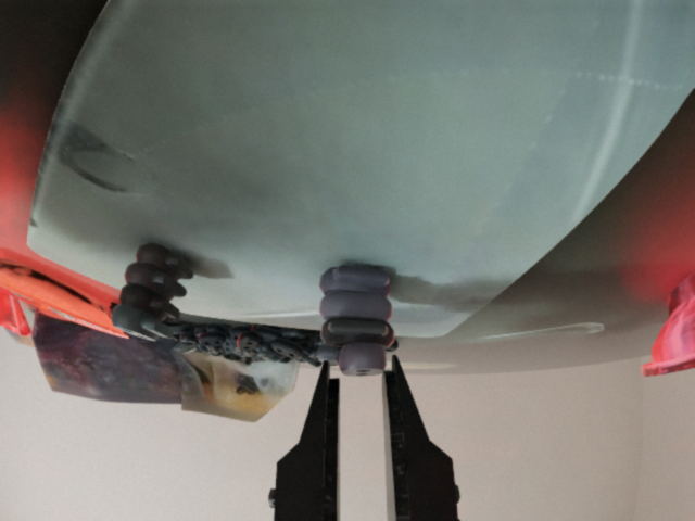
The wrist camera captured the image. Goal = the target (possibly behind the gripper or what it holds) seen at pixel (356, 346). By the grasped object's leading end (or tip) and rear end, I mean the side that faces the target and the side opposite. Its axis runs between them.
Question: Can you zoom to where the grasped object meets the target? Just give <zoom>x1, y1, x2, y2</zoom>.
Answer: <zoom>290, 280, 420, 410</zoom>
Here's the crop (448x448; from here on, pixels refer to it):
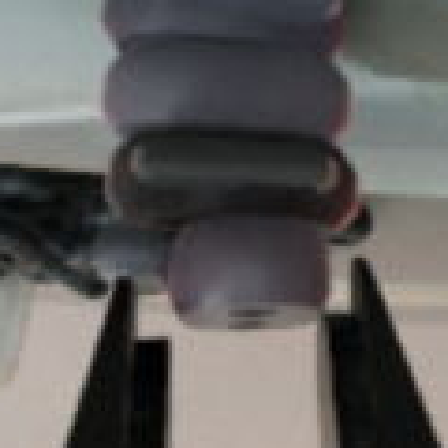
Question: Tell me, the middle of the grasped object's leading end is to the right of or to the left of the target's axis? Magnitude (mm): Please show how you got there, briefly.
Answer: Leading end at (248, 238), target at (230, 226)
Gap along the axis ≈ 0.9 mm
Pushed straight on, it lands at (248, 228)
Its miss has a component of 18.8 px right
Scale that way ≈ 11.48 px/mm
Offset = 18.8 / 11.48 = 1.6 mm
So: right, 1.6 mm
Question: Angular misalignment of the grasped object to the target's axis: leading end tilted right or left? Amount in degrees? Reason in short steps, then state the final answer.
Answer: Leading end at (248, 238)
10 mm back along its center line: (250, 351)
If it were straight, that would be at (240, 351)
The difference has a component of 10.6 px right
At about 11.8 px/mm, that's 10.6 / 11.8 = 0.9 mm
Its rear end leans asin(0.9 / 10) = 5° that way, so its leading end points left
So: left, 5°
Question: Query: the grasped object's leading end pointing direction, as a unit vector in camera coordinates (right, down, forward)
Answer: [-0.01, -0.89, 0.46]
